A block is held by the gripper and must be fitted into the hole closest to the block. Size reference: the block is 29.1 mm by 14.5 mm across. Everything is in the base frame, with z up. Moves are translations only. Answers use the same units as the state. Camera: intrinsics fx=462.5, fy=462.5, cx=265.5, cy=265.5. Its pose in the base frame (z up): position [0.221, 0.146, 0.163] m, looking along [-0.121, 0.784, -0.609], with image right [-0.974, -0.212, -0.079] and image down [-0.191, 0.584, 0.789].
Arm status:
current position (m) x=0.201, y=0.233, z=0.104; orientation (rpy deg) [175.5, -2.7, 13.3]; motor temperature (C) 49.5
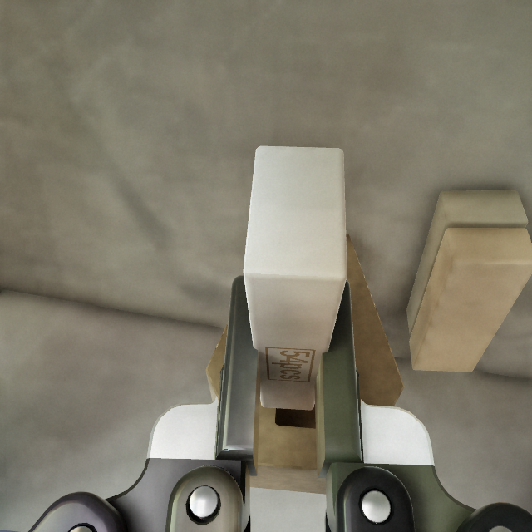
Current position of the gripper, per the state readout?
x=0.201, y=0.233, z=0.104

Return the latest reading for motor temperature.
49.5 C
